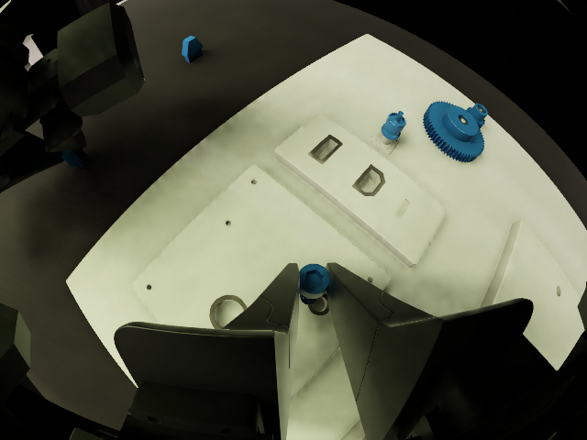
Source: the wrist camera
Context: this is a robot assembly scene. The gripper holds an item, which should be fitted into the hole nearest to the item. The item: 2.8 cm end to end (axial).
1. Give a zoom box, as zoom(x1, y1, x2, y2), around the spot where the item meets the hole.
zoom(270, 240, 370, 340)
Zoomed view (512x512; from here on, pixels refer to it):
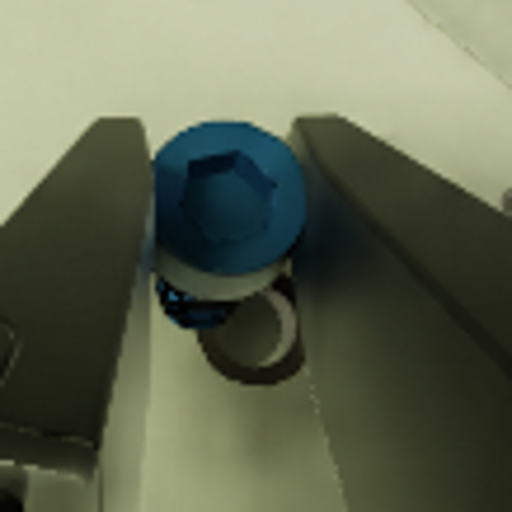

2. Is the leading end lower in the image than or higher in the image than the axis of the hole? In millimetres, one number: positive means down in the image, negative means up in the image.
-3.3

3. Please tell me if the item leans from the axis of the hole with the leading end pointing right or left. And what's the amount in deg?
1.1° right

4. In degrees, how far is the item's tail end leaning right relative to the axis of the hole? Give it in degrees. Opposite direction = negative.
-1.1

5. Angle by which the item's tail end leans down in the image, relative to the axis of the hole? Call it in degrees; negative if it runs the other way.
-11.6

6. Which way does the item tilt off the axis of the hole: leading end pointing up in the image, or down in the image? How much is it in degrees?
11.6° down

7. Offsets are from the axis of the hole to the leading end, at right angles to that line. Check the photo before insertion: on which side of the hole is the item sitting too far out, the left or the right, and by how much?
The left, 7.4 mm

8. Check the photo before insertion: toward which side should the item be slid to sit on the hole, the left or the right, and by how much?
The right, 7.4 mm
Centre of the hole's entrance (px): [255, 326]
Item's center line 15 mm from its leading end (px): [212, 244]
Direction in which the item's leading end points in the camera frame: [-0.03, 0.53, 0.85]
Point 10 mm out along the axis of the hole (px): [270, 322]

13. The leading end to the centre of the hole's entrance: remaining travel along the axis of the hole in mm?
Unclear from nearly end-on: roughly 10 to 25 mm. A look from the side would settle it.
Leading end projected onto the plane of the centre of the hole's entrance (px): [185, 296]
